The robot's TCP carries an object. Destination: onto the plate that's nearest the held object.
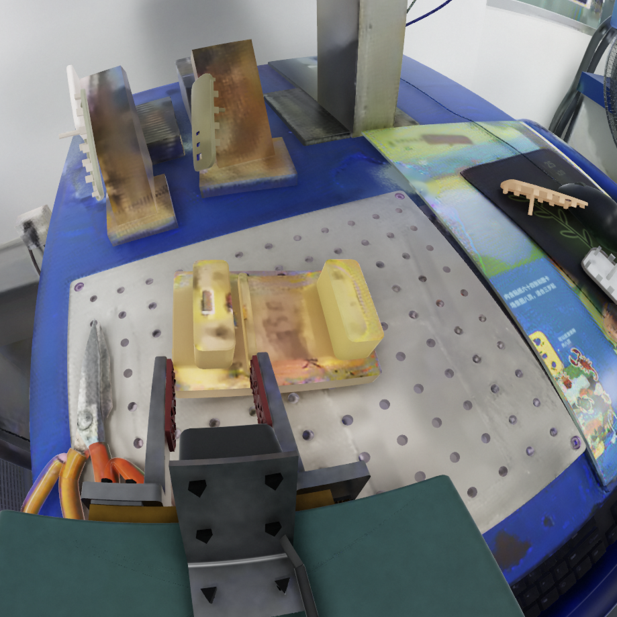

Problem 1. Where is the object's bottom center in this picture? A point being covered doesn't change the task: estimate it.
(271, 333)
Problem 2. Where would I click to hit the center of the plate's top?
(303, 374)
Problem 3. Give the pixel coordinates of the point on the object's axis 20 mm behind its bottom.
(276, 314)
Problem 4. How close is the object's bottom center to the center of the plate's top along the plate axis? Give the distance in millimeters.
20.6 mm
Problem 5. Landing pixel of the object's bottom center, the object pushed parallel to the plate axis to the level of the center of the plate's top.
(273, 349)
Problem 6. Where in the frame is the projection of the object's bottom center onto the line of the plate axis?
(303, 359)
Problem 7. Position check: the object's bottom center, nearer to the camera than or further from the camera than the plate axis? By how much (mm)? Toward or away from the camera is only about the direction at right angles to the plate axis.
18.1 mm further
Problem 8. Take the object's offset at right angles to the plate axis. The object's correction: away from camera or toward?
Toward the camera.
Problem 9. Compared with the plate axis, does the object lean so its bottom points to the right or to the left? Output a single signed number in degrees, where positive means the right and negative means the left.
-13
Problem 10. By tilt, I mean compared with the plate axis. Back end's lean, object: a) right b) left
a
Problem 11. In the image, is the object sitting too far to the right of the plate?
No
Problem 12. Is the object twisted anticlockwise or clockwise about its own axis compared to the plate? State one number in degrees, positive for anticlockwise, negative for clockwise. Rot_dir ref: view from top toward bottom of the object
-10
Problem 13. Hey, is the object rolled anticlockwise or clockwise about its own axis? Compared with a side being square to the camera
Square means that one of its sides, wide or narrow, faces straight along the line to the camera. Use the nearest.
Anticlockwise
